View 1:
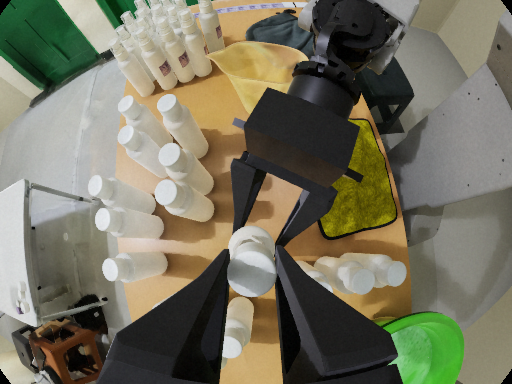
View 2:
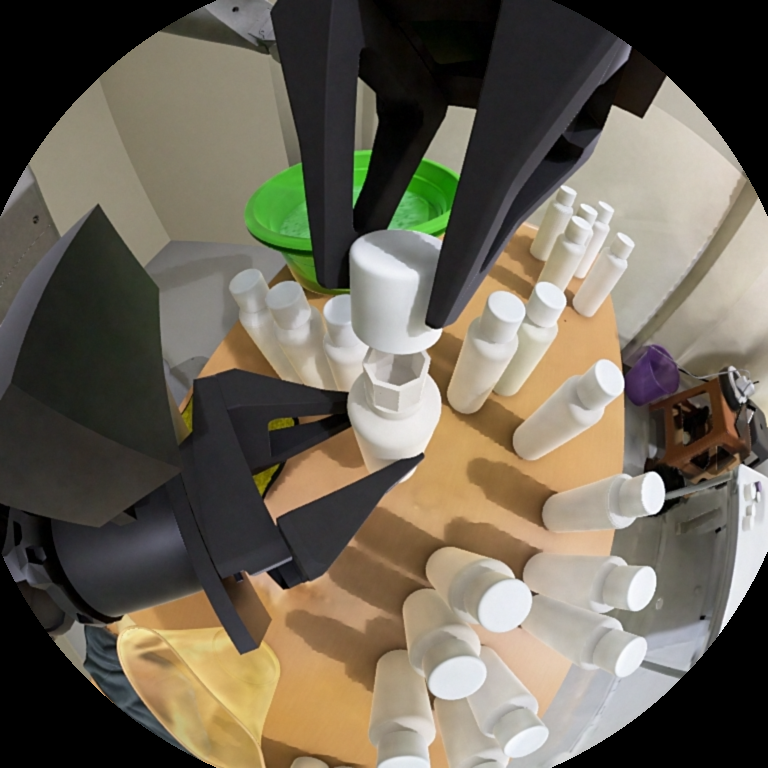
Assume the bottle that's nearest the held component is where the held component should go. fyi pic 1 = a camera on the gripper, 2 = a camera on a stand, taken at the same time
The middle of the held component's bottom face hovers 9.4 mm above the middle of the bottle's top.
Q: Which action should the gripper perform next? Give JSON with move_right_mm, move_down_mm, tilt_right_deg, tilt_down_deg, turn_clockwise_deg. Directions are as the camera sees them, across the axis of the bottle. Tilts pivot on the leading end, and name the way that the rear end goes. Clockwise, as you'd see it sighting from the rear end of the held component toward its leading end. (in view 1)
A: {"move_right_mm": -3.2, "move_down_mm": -5.6, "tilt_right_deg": -2, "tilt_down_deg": -10, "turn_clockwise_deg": 0}
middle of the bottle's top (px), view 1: (248, 251)
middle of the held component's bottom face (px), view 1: (252, 262)
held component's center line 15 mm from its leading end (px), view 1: (252, 270)
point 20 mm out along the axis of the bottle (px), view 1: (245, 254)
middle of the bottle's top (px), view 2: (396, 360)
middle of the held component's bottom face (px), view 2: (396, 322)
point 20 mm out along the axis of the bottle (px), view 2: (397, 314)
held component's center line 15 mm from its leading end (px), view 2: (401, 276)
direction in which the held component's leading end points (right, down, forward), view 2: [-0.04, 0.61, 0.79]
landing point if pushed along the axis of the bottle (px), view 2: (396, 342)
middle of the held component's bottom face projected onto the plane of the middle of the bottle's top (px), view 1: (253, 260)
